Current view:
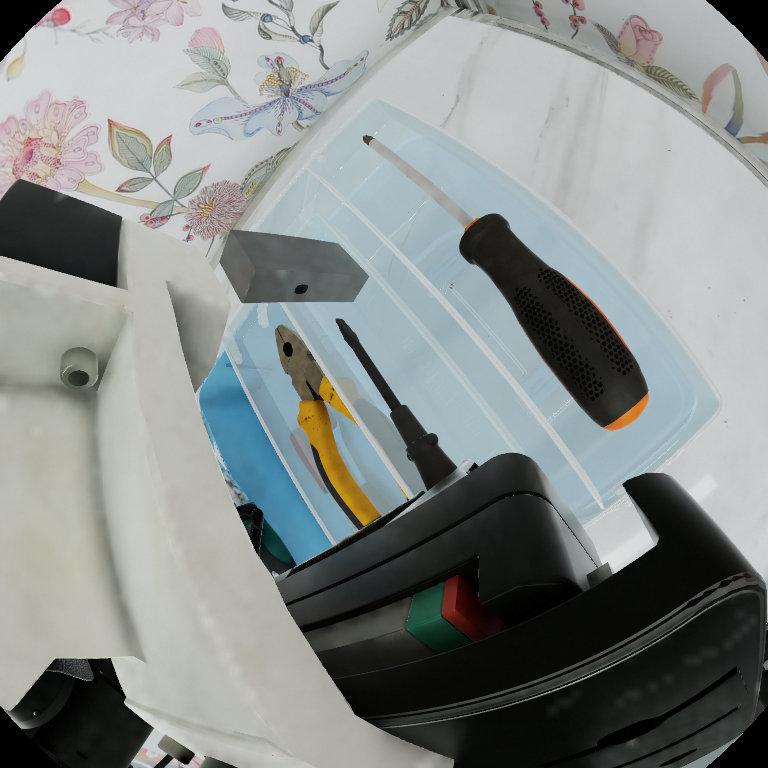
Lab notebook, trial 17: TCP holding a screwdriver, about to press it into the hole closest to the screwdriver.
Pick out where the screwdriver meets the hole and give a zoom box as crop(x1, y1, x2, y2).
crop(280, 250, 400, 370)
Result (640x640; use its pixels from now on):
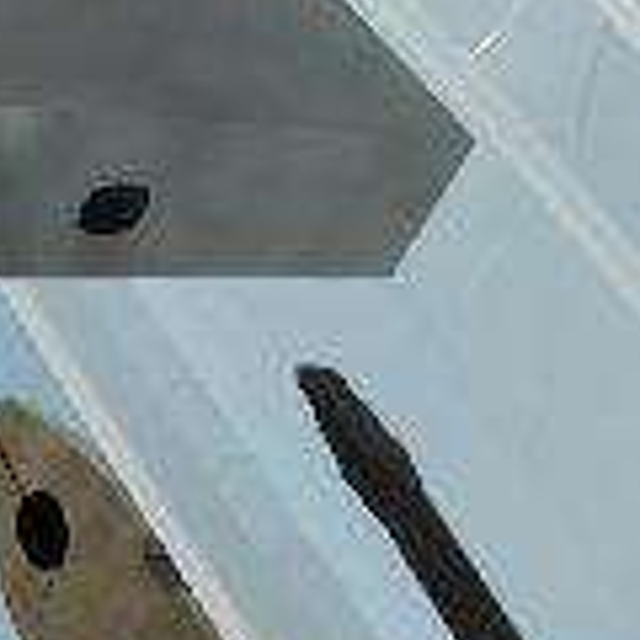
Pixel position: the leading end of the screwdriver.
(312, 368)
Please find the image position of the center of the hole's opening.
(113, 209)
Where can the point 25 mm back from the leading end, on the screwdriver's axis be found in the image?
(462, 598)
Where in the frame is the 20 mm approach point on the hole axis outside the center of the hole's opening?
(231, 367)
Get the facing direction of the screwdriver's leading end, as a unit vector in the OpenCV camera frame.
[-0.51, -0.78, 0.37]
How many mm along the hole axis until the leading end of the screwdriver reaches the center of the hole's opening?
19.7 mm
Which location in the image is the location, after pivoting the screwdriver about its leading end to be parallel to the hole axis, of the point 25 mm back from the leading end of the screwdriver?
(485, 590)
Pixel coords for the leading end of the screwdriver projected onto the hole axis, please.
(229, 365)
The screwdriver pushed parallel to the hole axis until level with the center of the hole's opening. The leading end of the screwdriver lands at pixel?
(195, 217)
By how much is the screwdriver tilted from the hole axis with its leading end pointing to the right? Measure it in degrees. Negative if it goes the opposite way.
+4.0
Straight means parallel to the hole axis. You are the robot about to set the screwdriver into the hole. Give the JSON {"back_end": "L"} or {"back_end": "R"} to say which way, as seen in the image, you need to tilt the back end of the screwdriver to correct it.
{"back_end": "R"}
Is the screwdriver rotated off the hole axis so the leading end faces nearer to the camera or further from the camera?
further
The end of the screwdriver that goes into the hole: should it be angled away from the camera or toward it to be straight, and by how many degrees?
Toward the camera, 2.7°
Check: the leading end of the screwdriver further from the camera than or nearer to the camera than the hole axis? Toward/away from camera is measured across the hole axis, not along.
further
